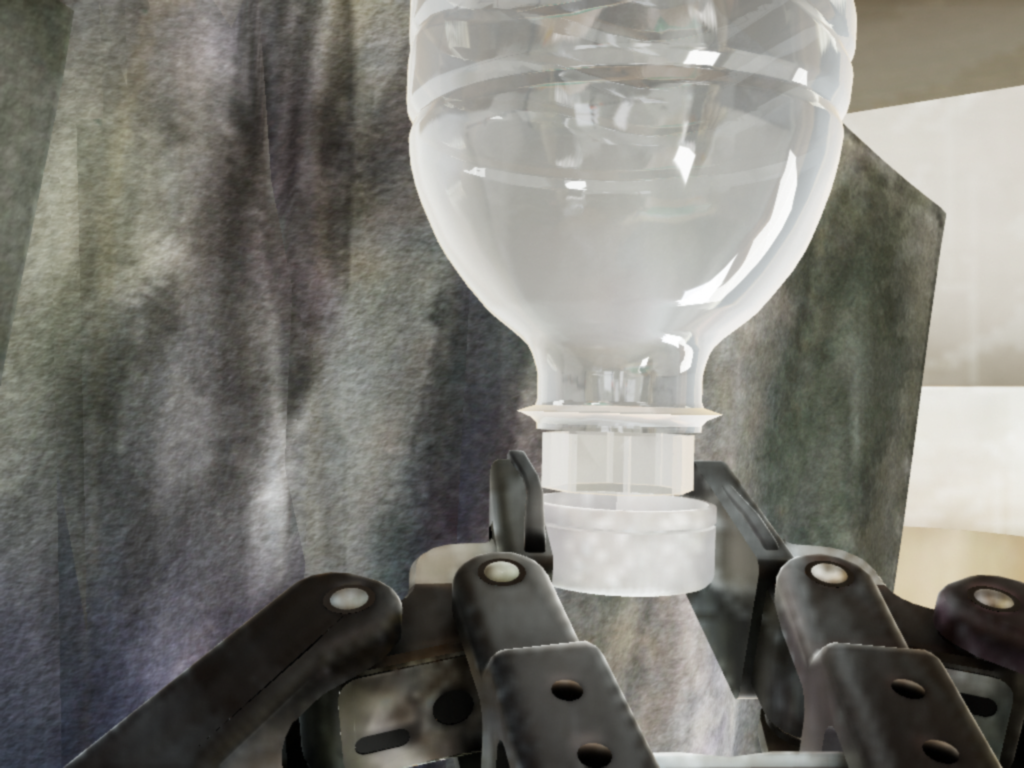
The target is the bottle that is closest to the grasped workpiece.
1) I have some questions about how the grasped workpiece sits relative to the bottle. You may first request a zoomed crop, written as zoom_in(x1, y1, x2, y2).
zoom_in(510, 370, 830, 690)
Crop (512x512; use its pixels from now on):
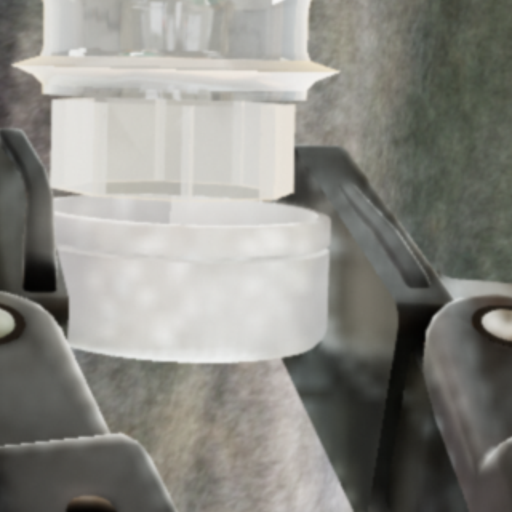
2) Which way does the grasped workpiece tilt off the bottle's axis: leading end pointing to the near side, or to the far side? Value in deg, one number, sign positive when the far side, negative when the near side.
-1
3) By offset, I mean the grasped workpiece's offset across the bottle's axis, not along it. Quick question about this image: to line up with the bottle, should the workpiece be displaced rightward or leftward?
It should be displaced leftward.
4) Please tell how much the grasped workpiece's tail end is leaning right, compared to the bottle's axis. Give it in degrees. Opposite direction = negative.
0
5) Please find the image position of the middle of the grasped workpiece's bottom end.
(179, 209)
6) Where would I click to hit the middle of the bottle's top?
(172, 190)
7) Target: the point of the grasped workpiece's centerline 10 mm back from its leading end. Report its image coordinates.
(176, 313)
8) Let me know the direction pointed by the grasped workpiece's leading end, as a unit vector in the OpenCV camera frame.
[0.03, -1.00, 0.01]
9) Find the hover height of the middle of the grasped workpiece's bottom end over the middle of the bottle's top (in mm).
1.8
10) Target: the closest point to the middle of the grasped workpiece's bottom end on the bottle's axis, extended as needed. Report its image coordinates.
(172, 209)
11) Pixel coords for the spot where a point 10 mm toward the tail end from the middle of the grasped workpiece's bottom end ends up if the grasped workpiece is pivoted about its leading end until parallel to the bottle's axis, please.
(177, 313)
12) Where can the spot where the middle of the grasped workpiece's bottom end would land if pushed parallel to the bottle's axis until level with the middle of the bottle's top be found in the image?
(179, 190)
